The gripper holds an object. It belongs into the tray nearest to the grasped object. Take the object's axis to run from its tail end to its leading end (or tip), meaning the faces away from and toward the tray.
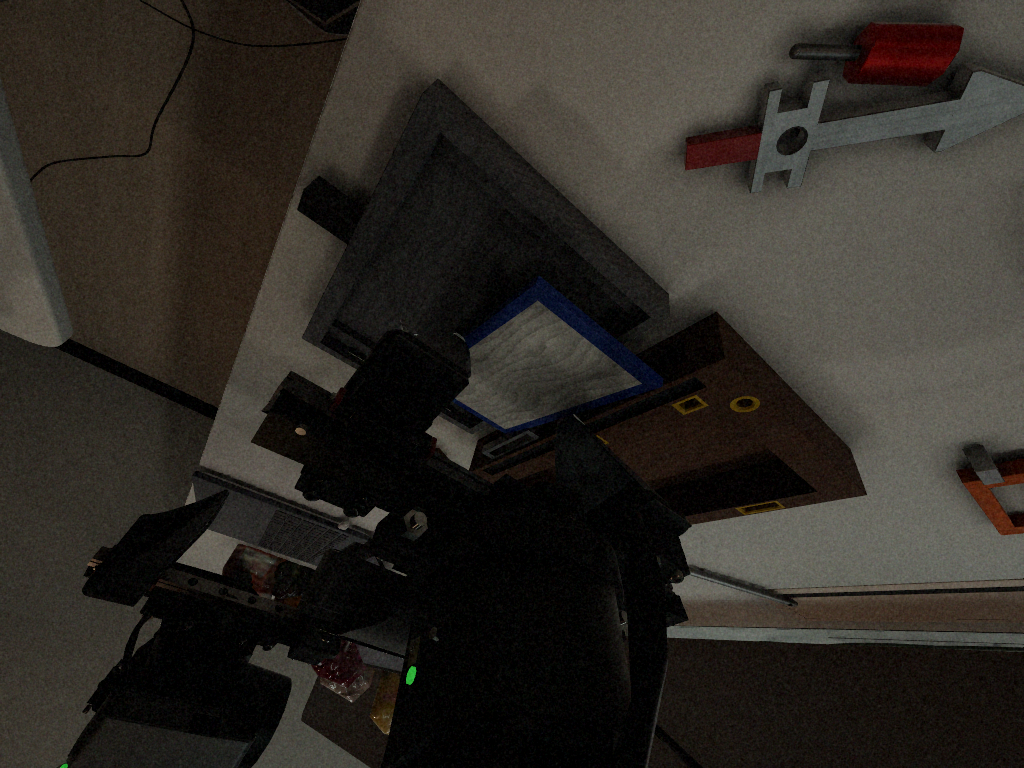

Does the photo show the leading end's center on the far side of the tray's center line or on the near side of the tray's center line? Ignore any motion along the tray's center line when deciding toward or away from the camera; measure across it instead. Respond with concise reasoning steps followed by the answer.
Leading end at x=520, y=373, tray at x=460, y=331
Gap along the axis ≈ 10.3 mm
Pushed straight in, it lands at x=523, y=359
Its miss has a component of 5.9 px to the far side
Scale that way ≈ 1.31 px/mm
Offset = 5.9 / 1.31 = 4.5 mm
=> far side
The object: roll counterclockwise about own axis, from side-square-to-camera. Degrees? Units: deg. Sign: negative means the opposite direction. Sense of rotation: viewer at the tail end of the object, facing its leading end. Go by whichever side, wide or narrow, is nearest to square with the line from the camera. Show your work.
Across its leading end, its midline runs from x=462, y=334 to x=570, y=408
Square to the camera, that would run from x=453, y=349 to x=586, y=398
So it's rolled about 27° clockwise
=> -27
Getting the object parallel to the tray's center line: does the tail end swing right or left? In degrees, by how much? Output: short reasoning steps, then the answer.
Leading end at x=520, y=373
10 mm back along its center line: x=514, y=390
If it were straight, that would be at x=516, y=389
The difference has a component of 1.4 px left
At about 2.02 px/mm, that's 1.4 / 2.02 = 0.7 mm
Its tail end leans asin(0.7 / 10) = 4° that way, so its leading end points right
=> right, 4 deg
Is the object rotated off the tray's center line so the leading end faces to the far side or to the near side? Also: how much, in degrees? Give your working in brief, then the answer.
If it were straight, the object would be seen about 50° from end-on
It's seen about 58° from end-on
Its tail end leans 58 - 50 = 8° to the far side, so its leading end points to the near side
=> near side, 8 deg
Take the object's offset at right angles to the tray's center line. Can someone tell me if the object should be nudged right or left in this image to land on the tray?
It should be nudged left.
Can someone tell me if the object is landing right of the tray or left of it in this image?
It's landing right of it.
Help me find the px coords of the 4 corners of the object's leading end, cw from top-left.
x=415, y=371, x=539, y=274, x=664, y=378, x=509, y=428
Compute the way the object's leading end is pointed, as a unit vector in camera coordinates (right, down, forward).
[0.30, -0.81, 0.50]
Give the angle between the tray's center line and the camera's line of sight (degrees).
47 deg
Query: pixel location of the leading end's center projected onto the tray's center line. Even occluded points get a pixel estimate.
x=454, y=346
